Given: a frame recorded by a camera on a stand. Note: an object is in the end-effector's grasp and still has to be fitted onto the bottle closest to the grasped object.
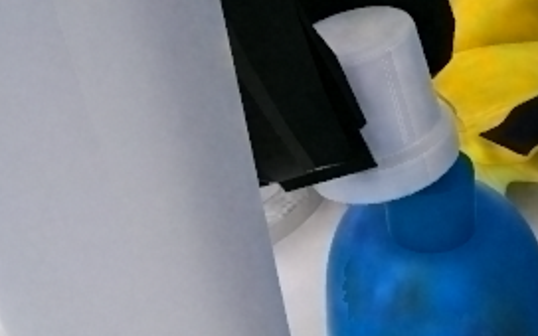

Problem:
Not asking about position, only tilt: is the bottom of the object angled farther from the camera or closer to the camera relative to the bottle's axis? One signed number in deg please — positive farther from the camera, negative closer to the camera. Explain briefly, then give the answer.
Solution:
If it were straight, the object would be seen about 56° from end-on
It's seen about 59° from end-on
Its rear end leans 59 - 56 = 3° farther from the camera, so its bottom points closer to the camera
Answer: -3

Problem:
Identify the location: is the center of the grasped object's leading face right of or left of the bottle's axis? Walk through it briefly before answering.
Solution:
Bottom at (383, 159), bottle at (427, 167)
Gap along the axis ≈ 3.4 mm
Pushed straight on, it lands at (385, 176)
Its miss has a component of 41.8 px left
Scale that way ≈ 6.0 px/mm
Offset = 41.8 / 6.0 = 7.0 mm
Answer: left

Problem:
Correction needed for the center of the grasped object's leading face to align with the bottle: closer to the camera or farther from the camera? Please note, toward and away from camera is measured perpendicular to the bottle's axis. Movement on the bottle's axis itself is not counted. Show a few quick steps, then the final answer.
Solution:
Bottom at (383, 159), bottle at (427, 167)
Gap along the axis ≈ 3.4 mm
Pushed straight on, it lands at (385, 176)
Its miss has a component of 4.3 px closer to the camera
Scale that way ≈ 3.44 px/mm
Offset = 4.3 / 3.44 = 1.2 mm
Answer: farther

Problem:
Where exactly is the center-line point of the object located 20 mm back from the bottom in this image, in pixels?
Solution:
(353, 53)

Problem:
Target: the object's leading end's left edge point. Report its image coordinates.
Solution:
(310, 175)

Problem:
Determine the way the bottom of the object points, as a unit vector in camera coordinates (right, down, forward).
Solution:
[0.29, 0.83, 0.48]

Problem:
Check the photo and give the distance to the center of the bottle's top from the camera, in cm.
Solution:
14.5 cm

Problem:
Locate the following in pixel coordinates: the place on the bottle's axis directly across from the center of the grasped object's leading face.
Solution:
(425, 151)

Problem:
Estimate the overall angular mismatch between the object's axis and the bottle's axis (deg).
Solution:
8 degrees

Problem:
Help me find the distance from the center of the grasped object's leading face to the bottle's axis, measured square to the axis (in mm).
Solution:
7.1 mm
